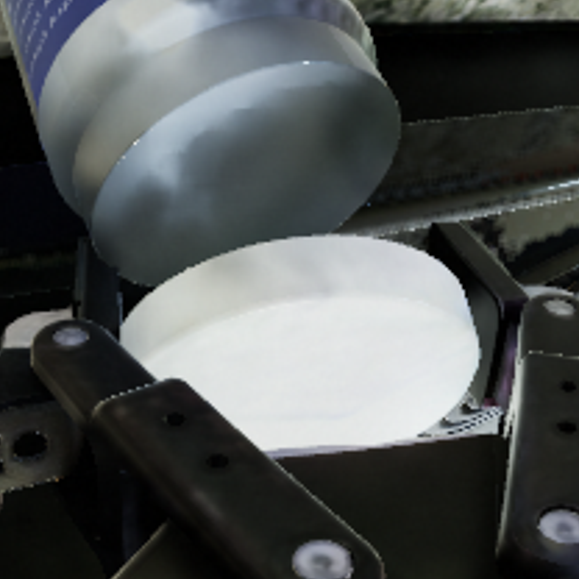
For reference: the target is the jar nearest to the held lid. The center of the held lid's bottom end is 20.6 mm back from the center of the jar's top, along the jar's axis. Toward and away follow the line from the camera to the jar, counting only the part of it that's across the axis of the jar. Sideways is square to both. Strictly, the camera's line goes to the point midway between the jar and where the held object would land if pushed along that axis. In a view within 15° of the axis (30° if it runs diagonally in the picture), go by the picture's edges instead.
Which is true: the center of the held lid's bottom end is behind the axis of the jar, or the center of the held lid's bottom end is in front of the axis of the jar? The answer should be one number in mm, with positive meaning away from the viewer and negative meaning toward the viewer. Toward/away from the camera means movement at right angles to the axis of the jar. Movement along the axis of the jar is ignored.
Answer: +22

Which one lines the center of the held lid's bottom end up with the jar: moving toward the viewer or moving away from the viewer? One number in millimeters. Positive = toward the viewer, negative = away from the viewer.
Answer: +22

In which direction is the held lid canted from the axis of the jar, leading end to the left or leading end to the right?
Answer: Right

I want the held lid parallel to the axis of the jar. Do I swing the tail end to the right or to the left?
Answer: Right

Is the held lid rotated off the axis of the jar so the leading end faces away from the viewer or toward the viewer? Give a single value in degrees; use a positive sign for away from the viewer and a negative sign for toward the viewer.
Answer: +11

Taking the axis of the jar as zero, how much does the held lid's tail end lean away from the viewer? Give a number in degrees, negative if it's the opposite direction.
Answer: -11

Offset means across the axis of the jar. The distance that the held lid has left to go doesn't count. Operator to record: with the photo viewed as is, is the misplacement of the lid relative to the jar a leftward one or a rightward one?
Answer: Leftward
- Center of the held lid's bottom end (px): (292, 351)
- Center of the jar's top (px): (254, 191)
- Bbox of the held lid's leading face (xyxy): [111, 234, 466, 434]
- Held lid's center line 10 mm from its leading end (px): (301, 398)
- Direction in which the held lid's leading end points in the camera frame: [-0.04, -0.71, 0.70]
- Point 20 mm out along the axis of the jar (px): (300, 286)
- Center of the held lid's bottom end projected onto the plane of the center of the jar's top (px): (251, 261)
